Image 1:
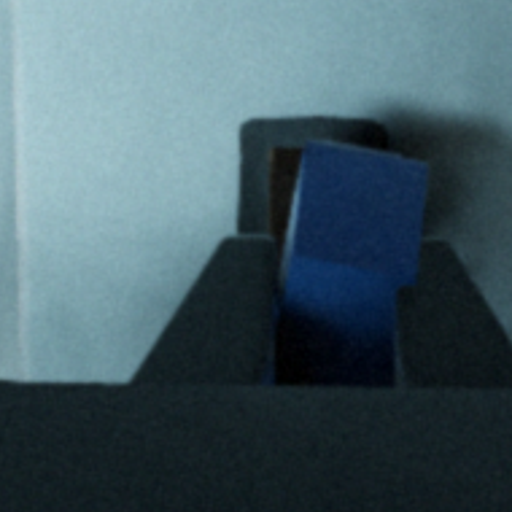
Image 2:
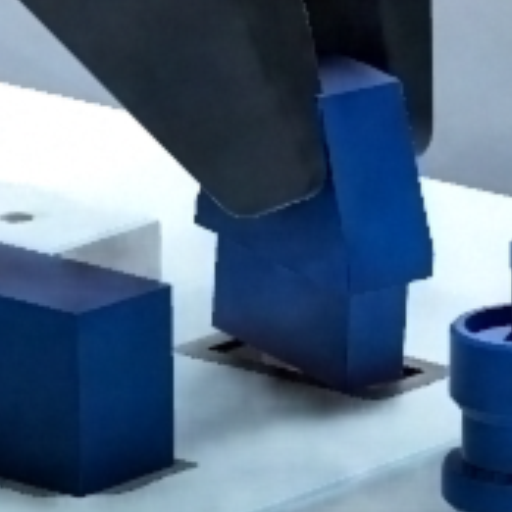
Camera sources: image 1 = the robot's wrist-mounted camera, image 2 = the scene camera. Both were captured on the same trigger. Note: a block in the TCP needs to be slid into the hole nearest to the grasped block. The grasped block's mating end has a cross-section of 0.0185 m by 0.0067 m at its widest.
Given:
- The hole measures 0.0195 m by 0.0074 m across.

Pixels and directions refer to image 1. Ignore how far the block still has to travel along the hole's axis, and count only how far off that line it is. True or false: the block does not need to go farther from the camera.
False
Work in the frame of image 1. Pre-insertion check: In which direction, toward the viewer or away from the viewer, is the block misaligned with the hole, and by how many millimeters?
Toward the viewer, 1 mm
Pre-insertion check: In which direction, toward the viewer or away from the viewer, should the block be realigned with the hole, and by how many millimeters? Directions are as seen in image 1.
Away from the viewer, 1 mm
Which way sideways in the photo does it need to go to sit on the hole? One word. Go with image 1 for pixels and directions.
left
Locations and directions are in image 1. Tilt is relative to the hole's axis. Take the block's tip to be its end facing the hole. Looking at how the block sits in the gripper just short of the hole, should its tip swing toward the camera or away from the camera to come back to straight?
Its tip should swing 5° toward the camera.
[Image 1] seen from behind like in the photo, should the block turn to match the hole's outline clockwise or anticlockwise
anticlockwise
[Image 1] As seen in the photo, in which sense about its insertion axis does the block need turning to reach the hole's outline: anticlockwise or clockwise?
anticlockwise
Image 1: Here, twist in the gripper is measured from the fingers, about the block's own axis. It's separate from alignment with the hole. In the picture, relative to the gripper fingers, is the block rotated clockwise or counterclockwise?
It's rotated clockwise.
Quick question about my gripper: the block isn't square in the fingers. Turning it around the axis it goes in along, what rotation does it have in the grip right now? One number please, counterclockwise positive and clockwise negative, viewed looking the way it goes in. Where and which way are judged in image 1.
-11°
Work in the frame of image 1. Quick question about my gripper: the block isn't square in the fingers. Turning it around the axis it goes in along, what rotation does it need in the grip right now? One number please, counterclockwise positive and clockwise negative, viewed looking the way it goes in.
11°
